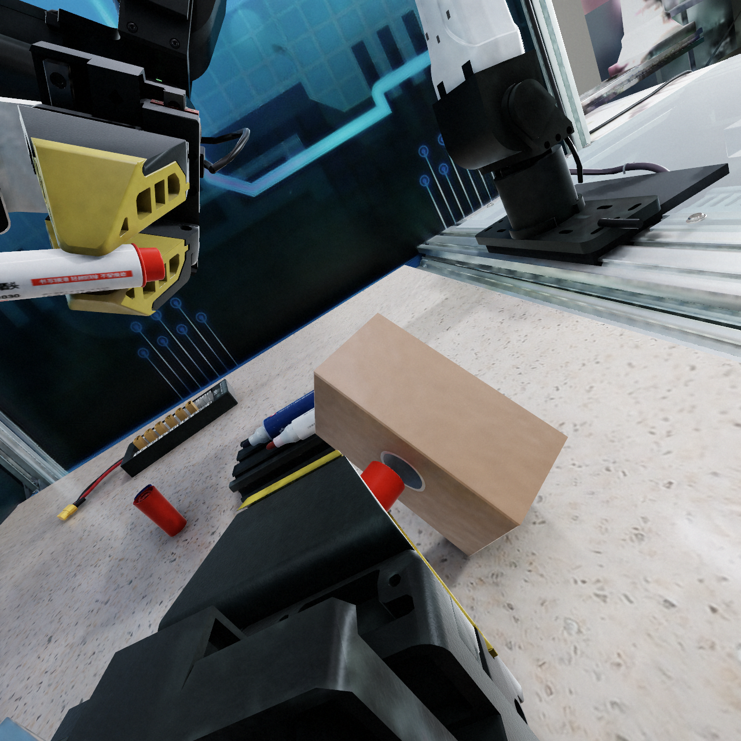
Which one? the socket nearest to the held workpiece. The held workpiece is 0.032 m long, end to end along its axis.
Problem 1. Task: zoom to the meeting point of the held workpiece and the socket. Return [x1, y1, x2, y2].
[340, 400, 450, 510]
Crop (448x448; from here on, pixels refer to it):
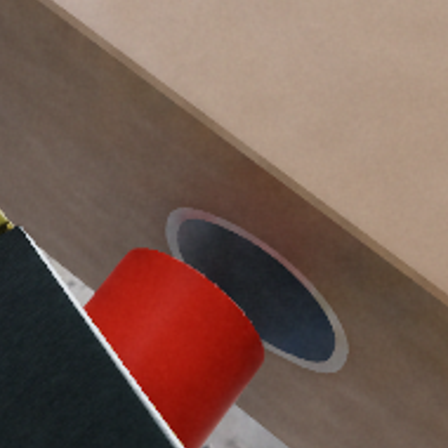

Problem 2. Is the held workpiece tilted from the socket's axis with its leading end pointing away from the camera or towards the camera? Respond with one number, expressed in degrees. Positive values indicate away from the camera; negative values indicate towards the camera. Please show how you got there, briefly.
Leading end at (194, 307)
10 mm back along its center line: (127, 393)
If it were straight, that would be at (126, 393)
The difference has a component of 0.3 px towards the camera
At about 3.43 px/mm, that's 0.3 / 3.43 = 0.1 mm
Its back end leans asin(0.1 / 10) = 1° that way, so its leading end points away from the camera
Answer: 1

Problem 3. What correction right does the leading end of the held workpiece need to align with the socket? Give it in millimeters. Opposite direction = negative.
3.3

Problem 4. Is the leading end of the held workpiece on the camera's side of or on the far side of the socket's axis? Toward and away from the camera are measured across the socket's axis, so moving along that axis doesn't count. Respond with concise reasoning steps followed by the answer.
Leading end at (194, 307), socket at (254, 291)
Gap along the axis ≈ 6.1 mm
Pushed straight in, it lands at (233, 258)
Its miss has a component of 11.6 px towards the camera
Scale that way ≈ 4.14 px/mm
Offset = 11.6 / 4.14 = 2.8 mm
Answer: camera's side

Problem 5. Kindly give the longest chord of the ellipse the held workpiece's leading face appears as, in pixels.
175

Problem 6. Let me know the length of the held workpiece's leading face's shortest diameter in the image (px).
63

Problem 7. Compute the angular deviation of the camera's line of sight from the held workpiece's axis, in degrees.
69

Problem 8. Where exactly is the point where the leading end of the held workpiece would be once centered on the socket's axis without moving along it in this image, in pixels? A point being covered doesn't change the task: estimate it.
(216, 340)
